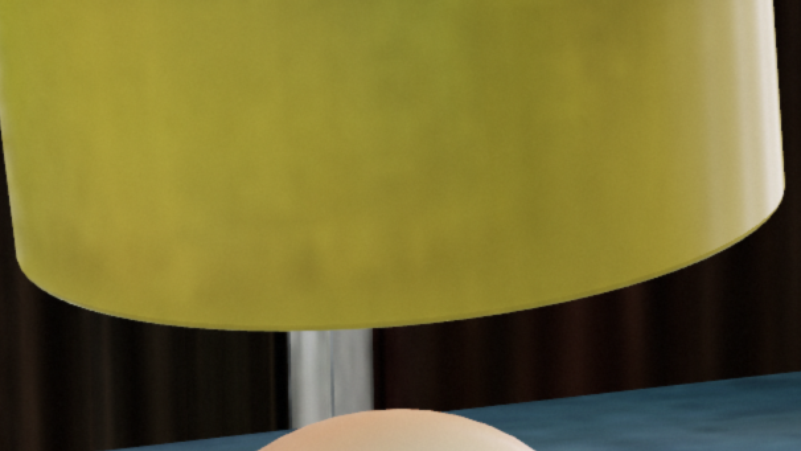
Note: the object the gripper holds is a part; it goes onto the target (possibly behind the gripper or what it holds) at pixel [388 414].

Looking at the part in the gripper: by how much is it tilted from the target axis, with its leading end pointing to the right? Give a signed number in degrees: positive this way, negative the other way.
3
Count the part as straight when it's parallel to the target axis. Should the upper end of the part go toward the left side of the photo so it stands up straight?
No
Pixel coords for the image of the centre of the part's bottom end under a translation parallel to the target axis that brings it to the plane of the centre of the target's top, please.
[406, 412]
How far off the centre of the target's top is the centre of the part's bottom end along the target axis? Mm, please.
26.2 mm
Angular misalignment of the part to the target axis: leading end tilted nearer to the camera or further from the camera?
Further
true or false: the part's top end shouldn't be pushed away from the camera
false
